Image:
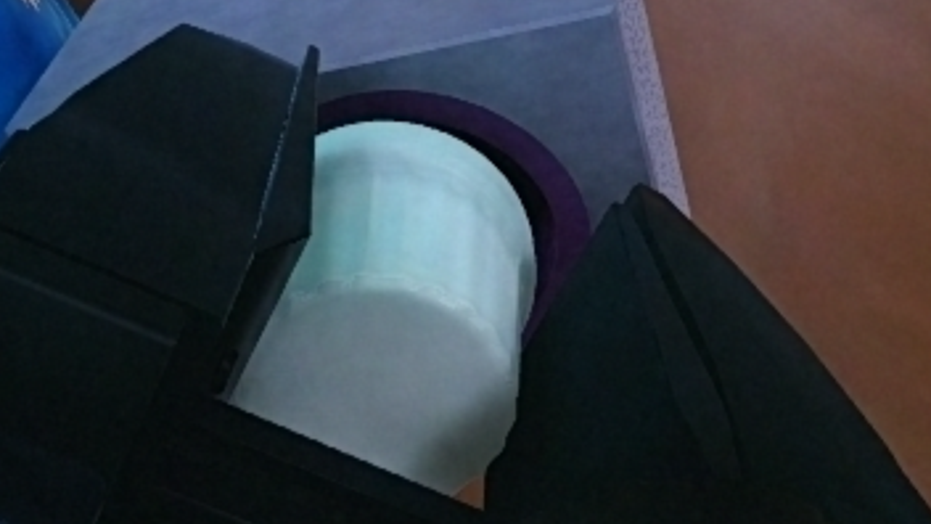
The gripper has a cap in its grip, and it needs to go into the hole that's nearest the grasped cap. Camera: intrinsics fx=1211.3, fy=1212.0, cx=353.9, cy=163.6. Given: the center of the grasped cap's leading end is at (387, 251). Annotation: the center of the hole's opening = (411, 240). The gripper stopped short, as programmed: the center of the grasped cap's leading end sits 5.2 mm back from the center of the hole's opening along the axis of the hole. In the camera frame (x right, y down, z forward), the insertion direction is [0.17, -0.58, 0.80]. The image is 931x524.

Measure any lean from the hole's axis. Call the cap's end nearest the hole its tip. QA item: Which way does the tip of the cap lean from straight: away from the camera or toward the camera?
The tip leans 14° away from the camera.
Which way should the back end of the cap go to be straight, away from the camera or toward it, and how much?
Away from the camera, 14 degrees.
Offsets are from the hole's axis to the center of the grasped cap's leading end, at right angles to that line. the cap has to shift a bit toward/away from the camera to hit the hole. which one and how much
away, 3 mm
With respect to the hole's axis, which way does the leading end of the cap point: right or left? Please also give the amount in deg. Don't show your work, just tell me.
left, 4 deg
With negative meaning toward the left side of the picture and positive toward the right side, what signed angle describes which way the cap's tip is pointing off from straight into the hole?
-4°
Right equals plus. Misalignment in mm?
-2 mm
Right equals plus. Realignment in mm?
2 mm
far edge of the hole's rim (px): (389, 341)
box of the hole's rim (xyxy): [271, 119, 557, 344]
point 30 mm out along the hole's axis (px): (360, 494)
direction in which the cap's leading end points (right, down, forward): [0.06, -0.40, 0.92]
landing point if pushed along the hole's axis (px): (395, 215)
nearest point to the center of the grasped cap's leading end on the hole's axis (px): (404, 276)
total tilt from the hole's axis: 14 deg
